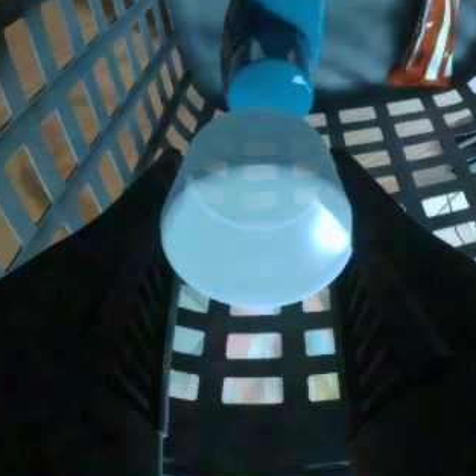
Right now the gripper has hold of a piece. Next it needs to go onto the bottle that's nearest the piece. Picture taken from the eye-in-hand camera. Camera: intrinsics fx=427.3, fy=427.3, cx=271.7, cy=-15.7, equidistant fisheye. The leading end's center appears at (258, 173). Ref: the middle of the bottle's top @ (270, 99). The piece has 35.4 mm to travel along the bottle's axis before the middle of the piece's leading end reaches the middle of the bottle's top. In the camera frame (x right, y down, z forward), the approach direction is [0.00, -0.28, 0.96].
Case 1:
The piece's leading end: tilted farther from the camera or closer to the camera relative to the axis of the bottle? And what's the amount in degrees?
farther, 13 deg

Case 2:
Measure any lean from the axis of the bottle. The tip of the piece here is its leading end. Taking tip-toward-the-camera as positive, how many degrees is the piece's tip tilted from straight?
-13 degrees

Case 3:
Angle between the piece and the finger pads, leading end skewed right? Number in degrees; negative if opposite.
1

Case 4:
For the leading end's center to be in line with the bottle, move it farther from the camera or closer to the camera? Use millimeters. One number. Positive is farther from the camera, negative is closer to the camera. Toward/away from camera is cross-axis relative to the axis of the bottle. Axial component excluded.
1.8

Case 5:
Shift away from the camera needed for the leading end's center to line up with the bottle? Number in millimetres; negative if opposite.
1.8

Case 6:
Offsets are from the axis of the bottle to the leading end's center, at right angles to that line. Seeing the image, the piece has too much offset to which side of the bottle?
The left

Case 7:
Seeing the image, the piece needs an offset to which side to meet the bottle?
The right

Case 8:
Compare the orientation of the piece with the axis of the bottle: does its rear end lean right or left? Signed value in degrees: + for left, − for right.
-1
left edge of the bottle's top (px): (226, 97)
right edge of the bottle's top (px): (314, 100)
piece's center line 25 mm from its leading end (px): (257, 240)
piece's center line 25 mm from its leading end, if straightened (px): (254, 262)
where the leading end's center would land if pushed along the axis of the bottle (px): (262, 93)
